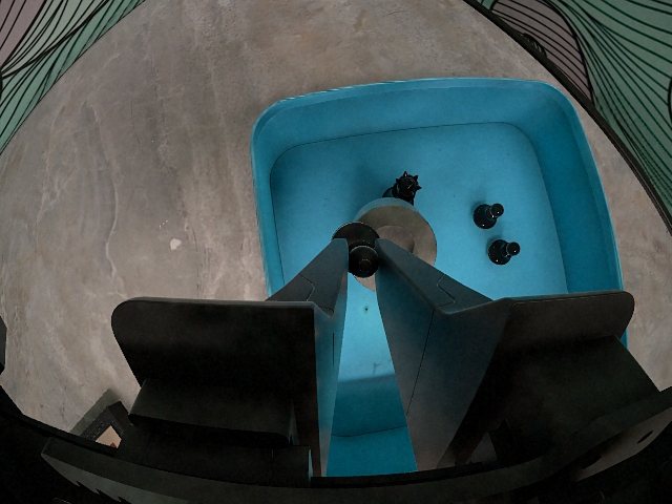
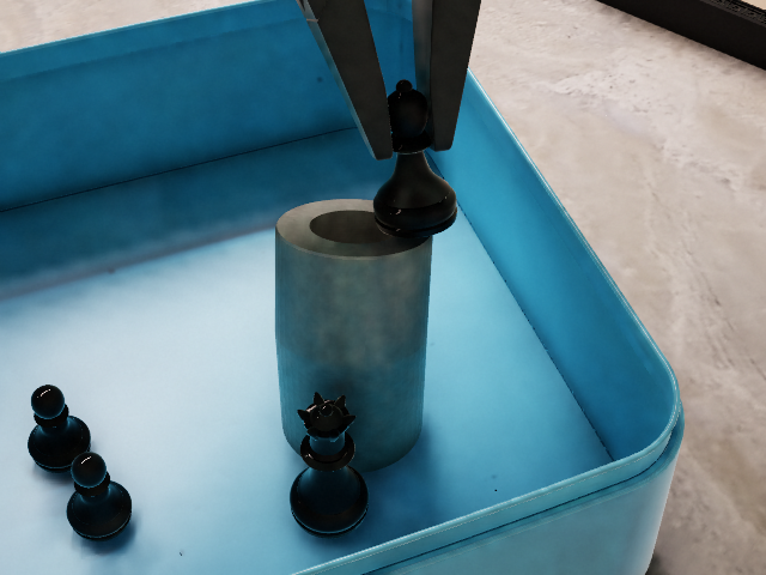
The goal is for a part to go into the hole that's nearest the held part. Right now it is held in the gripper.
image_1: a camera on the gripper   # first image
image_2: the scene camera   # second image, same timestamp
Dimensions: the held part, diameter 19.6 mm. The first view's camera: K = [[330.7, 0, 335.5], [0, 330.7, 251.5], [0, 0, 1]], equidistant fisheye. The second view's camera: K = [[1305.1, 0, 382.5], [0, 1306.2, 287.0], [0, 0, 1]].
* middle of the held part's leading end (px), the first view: (355, 245)
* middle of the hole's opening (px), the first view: (391, 251)
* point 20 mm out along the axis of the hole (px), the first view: (393, 267)
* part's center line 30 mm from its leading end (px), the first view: (363, 263)
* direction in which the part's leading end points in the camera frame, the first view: [-0.03, -0.19, 0.98]
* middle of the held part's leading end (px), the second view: (416, 219)
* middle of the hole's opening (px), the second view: (354, 226)
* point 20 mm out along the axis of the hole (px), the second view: (356, 145)
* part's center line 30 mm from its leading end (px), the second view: (405, 100)
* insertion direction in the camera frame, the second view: [-0.04, 0.91, 0.41]
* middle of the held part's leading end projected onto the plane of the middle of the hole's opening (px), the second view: (415, 228)
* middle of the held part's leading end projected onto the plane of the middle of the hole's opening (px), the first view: (355, 244)
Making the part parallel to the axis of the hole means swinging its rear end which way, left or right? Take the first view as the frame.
left
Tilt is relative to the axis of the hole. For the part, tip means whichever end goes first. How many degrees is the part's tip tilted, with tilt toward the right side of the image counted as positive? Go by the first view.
-9°
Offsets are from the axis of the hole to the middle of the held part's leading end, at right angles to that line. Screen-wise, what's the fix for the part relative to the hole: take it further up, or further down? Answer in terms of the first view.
Take it further down on the screen.
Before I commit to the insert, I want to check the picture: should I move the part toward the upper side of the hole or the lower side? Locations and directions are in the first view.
Move it toward the lower side in the picture.
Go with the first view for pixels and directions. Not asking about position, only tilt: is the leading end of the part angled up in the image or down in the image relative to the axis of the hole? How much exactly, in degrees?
down, 4°
